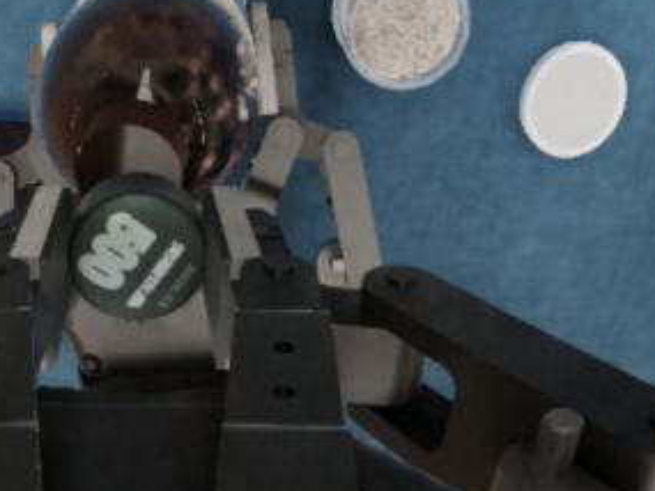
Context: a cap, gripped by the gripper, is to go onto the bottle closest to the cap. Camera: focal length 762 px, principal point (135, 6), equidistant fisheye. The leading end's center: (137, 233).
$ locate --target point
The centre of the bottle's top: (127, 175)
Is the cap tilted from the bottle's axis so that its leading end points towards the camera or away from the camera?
away
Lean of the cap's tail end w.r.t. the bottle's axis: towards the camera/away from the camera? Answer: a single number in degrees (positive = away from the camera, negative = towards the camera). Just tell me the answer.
-10
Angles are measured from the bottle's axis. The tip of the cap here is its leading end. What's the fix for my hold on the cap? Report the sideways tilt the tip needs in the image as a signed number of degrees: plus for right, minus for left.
3°
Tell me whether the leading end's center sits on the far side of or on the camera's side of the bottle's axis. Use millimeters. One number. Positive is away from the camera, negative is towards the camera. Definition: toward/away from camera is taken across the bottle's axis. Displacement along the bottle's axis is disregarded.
9
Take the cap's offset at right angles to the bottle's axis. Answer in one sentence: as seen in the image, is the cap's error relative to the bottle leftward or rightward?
Its error is rightward.
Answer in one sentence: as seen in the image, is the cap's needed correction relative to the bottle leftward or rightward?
Its needed correction is leftward.
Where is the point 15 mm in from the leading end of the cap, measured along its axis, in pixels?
(137, 259)
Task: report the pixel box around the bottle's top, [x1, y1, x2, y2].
[73, 124, 182, 222]
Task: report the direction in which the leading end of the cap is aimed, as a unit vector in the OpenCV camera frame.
[0.01, -0.05, 1.00]
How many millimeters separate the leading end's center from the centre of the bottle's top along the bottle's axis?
9 mm
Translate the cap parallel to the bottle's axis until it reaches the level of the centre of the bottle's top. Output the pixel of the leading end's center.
(141, 214)
